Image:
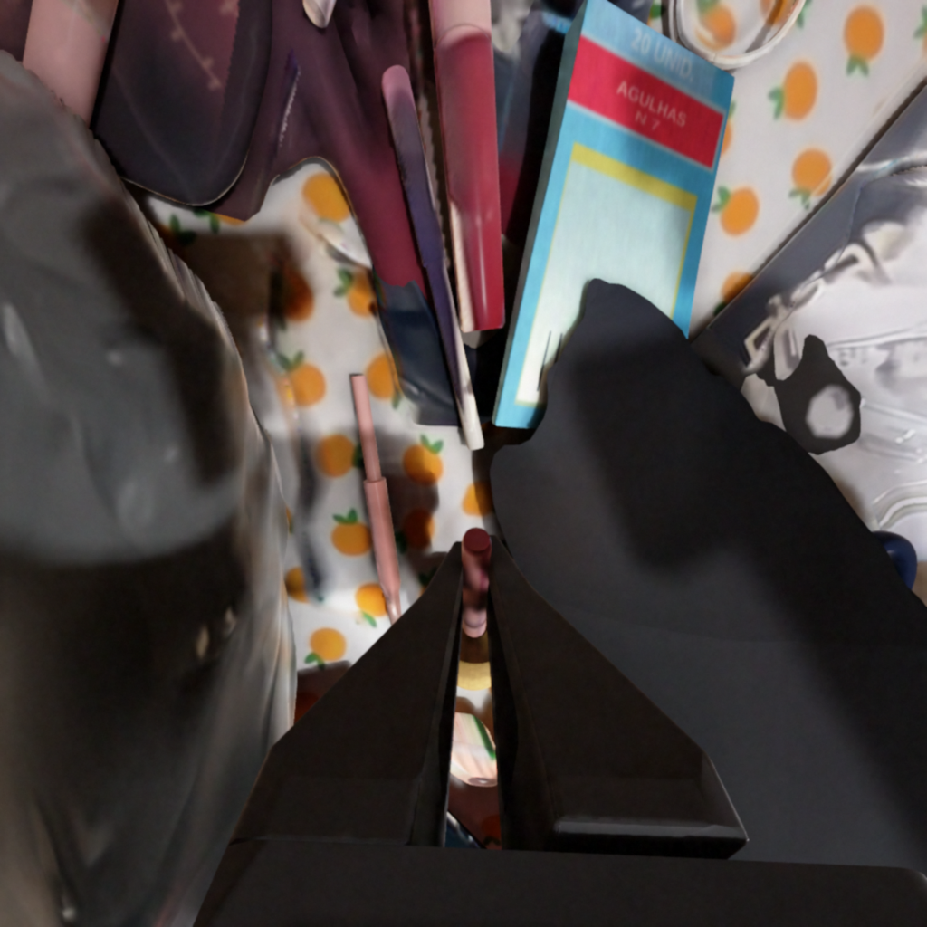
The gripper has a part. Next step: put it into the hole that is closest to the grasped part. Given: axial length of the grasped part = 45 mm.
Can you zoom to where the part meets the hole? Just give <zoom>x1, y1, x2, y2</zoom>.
<zoom>380, 540, 540, 700</zoom>
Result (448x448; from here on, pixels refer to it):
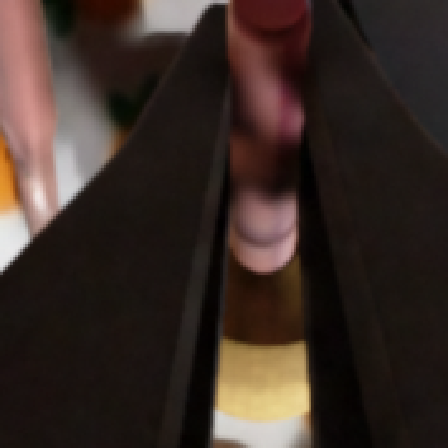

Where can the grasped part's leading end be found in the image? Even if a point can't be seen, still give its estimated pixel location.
[261, 234]

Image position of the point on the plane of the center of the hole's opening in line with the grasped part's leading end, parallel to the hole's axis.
[260, 261]

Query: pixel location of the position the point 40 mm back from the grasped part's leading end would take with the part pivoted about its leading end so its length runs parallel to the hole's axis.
[275, 21]

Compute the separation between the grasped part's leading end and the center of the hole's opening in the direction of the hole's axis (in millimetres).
6.5 mm

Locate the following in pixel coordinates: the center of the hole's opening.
[264, 226]

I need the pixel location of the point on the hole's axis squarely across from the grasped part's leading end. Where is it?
[266, 199]

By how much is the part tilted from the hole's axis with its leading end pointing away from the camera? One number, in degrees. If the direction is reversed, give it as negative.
1

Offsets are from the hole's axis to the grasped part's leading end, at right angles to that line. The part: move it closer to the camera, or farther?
Farther

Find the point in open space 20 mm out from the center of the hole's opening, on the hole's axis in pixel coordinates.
[270, 137]
